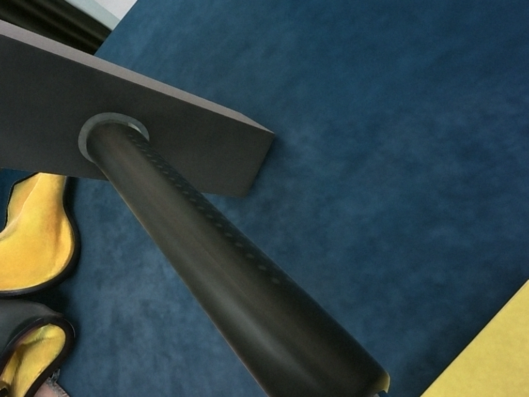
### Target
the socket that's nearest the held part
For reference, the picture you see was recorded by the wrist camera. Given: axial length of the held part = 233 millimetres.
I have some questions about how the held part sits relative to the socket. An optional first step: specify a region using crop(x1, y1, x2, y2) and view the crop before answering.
crop(50, 110, 250, 310)
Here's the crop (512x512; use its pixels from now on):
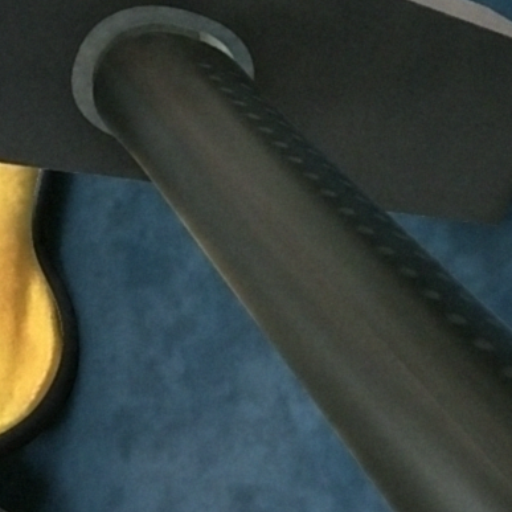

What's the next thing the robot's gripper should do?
Tilt the held part's tail end 3° toward the bottom of the picture, pivoting on its leading end. Shift the held part 2.4 mm right and 3.4 mm toward the bottom of the picture. Then slide it straight in.

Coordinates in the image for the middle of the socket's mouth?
[168, 80]

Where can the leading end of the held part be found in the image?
[166, 86]

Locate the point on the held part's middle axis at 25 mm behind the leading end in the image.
[223, 149]

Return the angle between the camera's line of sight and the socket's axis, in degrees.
30

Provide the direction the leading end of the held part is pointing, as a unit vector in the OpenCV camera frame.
[-0.60, -0.46, 0.65]

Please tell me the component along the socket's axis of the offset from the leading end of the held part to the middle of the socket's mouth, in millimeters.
8.0

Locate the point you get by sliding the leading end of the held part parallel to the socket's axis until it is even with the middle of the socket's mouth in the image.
[149, 67]
